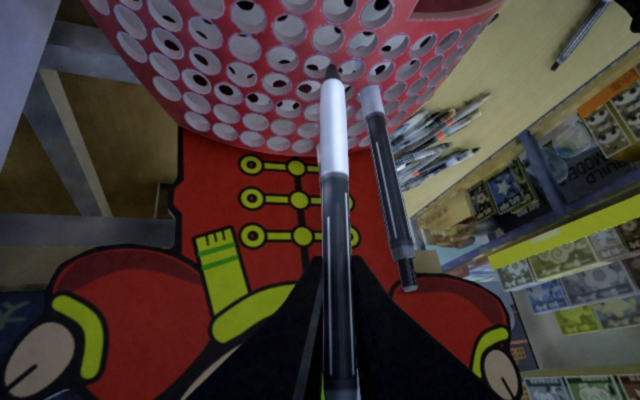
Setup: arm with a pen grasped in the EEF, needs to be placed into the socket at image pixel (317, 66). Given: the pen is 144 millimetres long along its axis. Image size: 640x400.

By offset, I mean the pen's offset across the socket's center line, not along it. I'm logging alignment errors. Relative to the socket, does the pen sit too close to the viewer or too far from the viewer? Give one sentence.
It sits too close to the viewer.
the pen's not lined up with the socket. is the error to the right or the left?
to the right
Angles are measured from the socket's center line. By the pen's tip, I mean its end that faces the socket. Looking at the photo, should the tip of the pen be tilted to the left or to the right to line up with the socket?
To the left.
